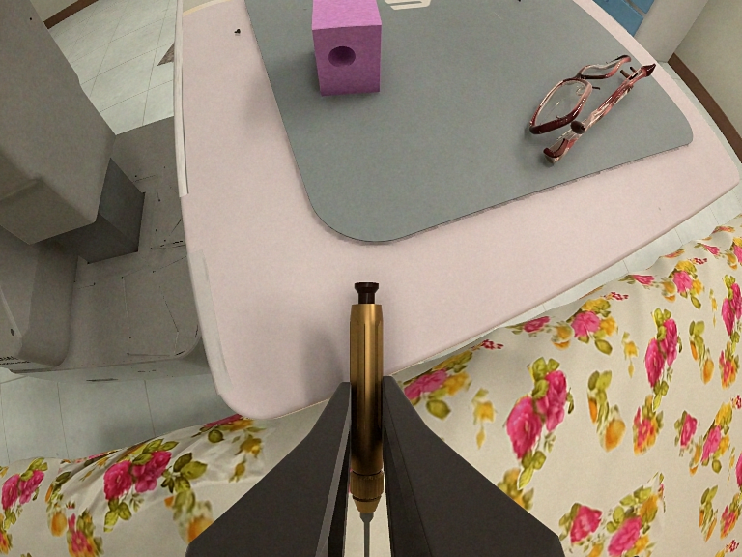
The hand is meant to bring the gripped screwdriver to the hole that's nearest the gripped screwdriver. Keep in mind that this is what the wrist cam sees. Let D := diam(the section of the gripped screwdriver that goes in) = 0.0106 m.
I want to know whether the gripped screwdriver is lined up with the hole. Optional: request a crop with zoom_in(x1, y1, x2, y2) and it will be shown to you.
zoom_in(210, 0, 670, 460)
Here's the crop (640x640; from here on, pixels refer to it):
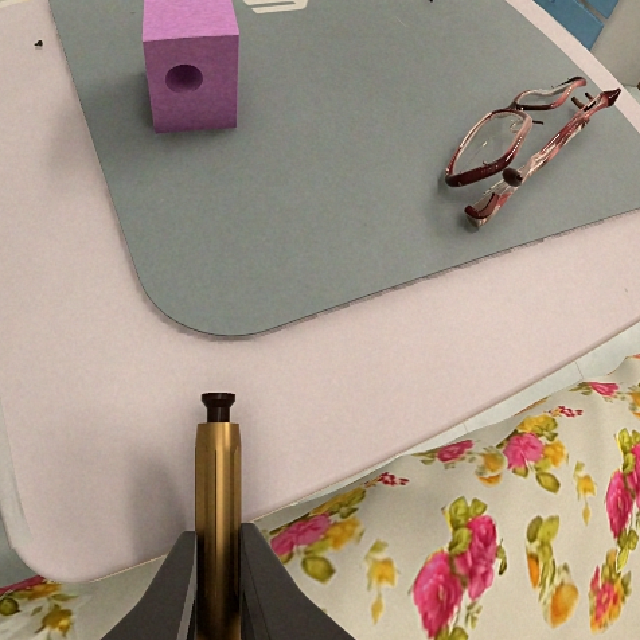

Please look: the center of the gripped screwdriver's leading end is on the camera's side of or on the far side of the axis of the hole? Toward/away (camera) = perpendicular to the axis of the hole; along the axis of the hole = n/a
Far side

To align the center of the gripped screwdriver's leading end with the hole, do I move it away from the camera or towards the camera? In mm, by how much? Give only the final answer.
Towards, 5.4 mm

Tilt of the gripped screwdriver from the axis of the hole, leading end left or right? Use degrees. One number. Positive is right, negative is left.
5

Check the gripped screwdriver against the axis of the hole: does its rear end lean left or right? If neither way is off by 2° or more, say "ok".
Left

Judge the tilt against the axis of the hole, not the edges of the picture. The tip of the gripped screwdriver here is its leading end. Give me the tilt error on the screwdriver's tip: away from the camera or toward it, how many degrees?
Toward the camera, 12°
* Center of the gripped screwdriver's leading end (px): (218, 393)
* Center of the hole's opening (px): (184, 79)
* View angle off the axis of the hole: 35°
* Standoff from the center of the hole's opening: 110.3 mm
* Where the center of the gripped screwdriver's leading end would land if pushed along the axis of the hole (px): (192, 90)
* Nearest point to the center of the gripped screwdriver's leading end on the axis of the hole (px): (206, 386)
